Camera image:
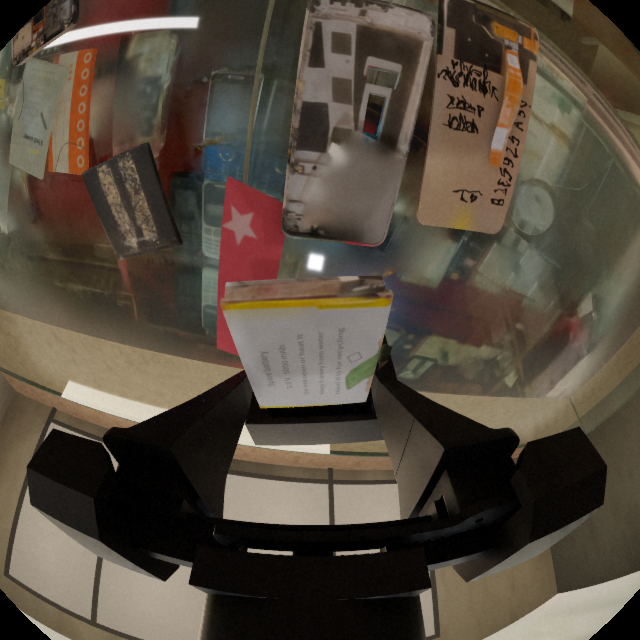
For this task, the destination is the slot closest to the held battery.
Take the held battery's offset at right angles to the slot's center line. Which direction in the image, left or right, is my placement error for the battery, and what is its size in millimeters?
Left, 4.5 mm
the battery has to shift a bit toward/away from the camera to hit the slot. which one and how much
away, 3.4 mm
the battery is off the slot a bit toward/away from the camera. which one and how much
toward, 3.4 mm
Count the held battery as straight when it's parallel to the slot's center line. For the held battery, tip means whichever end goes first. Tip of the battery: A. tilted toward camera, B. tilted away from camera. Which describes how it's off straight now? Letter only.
B
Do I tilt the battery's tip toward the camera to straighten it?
Yes.
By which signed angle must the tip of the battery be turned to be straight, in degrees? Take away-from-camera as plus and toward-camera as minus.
-5°
